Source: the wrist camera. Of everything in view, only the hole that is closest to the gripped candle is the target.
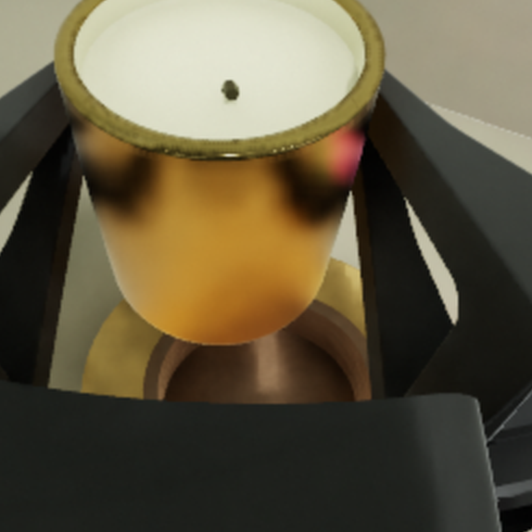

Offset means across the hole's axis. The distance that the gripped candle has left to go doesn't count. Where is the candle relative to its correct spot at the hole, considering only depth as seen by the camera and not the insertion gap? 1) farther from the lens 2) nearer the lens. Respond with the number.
1
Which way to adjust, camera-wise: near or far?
Near.
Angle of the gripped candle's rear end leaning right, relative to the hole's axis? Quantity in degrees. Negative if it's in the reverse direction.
-1
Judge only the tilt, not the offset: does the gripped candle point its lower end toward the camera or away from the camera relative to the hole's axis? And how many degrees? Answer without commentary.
toward, 1°
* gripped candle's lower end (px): (219, 257)
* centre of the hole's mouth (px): (265, 387)
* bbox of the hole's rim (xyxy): [158, 299, 370, 485]
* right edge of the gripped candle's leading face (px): (323, 263)
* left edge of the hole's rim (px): (159, 376)
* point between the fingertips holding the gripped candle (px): (219, 79)
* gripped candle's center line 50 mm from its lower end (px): (219, 92)
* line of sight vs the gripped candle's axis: 33°
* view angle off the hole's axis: 21°
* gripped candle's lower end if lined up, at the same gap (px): (274, 342)
